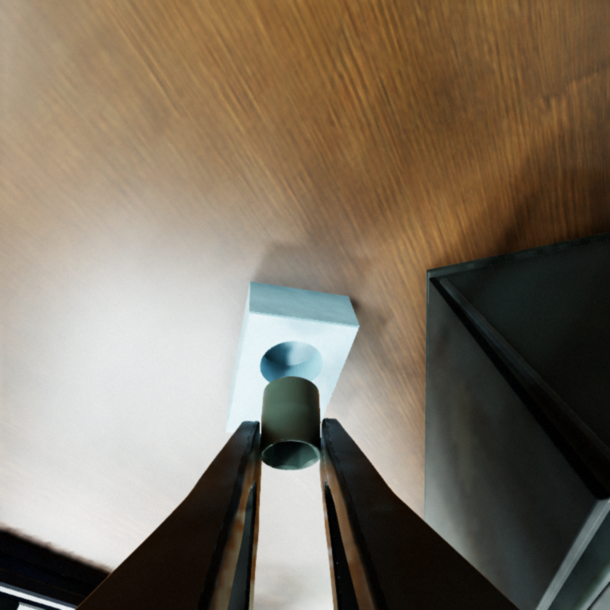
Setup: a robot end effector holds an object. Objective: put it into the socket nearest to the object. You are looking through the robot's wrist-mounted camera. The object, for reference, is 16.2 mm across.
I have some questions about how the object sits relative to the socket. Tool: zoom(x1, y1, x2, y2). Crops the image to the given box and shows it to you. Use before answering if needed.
zoom(150, 260, 390, 500)
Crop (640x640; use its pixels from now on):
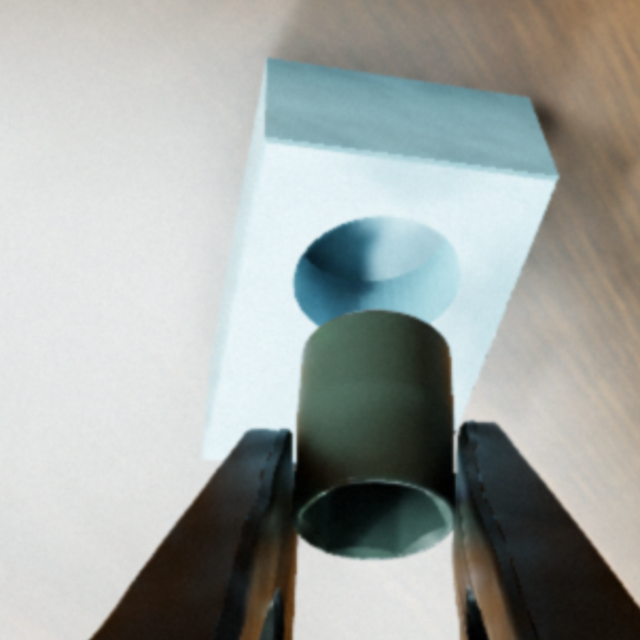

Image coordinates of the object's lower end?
(376, 354)

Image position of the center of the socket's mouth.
(378, 281)

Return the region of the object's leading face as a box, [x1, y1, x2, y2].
[302, 306, 450, 397]

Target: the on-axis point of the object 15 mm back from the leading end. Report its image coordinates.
(375, 482)

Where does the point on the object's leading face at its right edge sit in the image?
(450, 351)

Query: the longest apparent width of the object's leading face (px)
148 px

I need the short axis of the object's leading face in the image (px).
91 px

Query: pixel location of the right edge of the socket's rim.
(462, 271)

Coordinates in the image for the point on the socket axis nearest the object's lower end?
(390, 391)

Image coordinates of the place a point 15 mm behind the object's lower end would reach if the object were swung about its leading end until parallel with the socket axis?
(388, 473)

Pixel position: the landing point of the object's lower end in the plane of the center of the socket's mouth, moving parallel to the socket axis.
(365, 245)

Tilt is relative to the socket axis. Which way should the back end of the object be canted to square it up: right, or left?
It should be canted right.

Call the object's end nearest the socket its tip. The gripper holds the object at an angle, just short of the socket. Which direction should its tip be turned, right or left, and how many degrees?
Left, 5 degrees

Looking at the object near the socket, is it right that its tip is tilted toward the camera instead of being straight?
Yes

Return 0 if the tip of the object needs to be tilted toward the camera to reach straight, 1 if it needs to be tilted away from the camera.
1

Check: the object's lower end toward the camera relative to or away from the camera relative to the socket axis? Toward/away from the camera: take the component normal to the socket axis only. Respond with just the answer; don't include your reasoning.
toward

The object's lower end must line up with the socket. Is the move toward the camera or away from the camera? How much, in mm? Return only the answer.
away, 6 mm

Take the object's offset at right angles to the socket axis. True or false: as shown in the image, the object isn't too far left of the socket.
False

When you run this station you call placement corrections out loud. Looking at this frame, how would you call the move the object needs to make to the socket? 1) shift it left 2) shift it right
2
